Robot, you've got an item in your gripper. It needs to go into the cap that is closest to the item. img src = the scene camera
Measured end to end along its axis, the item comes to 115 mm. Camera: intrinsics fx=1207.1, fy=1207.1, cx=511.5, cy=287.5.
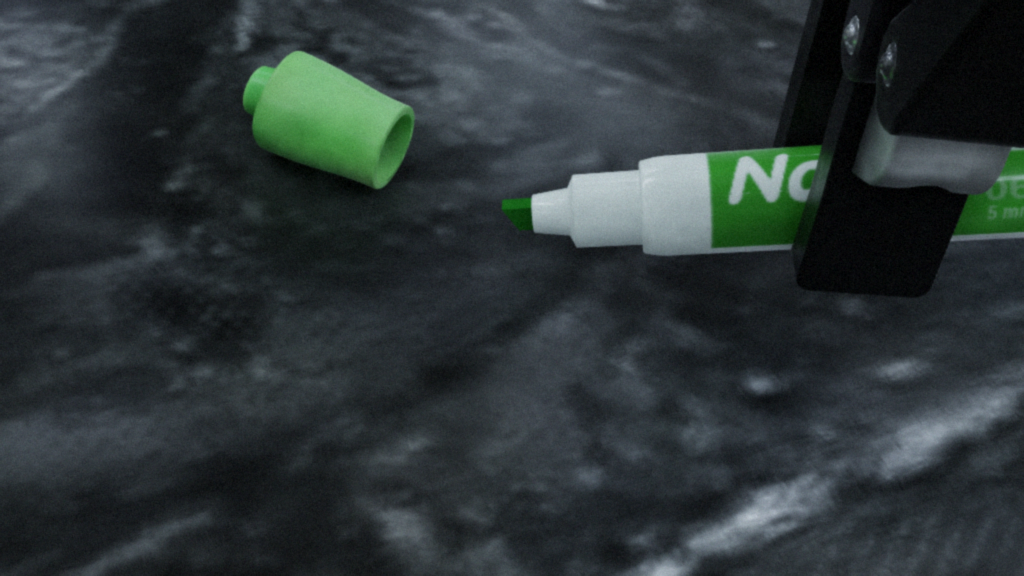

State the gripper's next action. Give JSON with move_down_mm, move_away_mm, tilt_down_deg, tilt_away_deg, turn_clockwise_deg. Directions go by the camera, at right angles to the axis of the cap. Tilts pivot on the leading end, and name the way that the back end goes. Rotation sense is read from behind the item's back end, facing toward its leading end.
{"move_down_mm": -2.5, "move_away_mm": 4.8, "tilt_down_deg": 27, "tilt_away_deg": -5, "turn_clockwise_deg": 0}
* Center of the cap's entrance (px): (394, 148)
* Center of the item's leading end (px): (503, 211)
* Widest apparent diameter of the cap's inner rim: 73 px
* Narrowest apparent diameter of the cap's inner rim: 22 px
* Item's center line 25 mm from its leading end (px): (652, 202)
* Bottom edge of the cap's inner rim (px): (380, 182)
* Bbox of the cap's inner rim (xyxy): [376, 114, 411, 182]
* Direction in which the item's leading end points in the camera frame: [-0.99, 0.05, 0.10]
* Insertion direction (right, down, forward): [-0.90, -0.40, 0.17]
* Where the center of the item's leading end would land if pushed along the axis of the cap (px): (381, 158)
